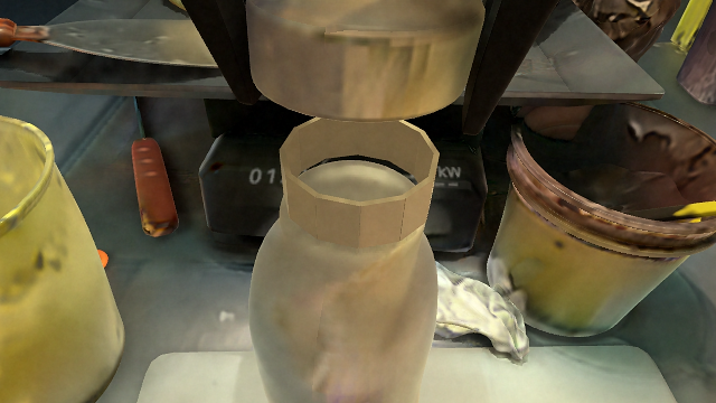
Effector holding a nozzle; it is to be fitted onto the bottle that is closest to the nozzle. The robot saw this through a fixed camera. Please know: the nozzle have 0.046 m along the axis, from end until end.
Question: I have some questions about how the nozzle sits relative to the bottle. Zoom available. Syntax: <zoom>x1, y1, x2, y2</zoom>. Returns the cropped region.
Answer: <zoom>200, 0, 590, 390</zoom>
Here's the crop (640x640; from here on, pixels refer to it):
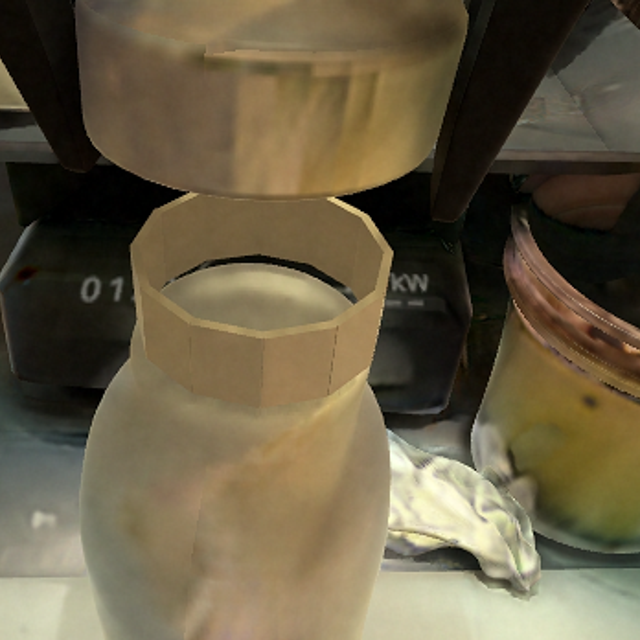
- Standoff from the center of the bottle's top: 21 mm
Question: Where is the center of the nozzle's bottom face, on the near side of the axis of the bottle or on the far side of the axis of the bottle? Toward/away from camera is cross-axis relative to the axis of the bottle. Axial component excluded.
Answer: Near side
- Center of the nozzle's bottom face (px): (262, 124)
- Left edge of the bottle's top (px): (132, 243)
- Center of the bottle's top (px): (262, 249)
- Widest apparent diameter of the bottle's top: 261 px
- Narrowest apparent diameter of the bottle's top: 155 px
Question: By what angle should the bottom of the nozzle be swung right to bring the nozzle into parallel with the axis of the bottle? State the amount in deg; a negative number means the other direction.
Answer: -1
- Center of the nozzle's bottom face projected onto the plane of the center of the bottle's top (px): (256, 259)
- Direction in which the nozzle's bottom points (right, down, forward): [-0.02, 0.75, 0.66]
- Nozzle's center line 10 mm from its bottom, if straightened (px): (265, 46)
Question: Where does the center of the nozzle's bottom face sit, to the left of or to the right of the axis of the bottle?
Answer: Left
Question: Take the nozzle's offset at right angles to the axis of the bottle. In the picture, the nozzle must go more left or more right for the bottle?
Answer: More right
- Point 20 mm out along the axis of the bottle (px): (267, 125)
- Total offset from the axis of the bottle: 3 mm
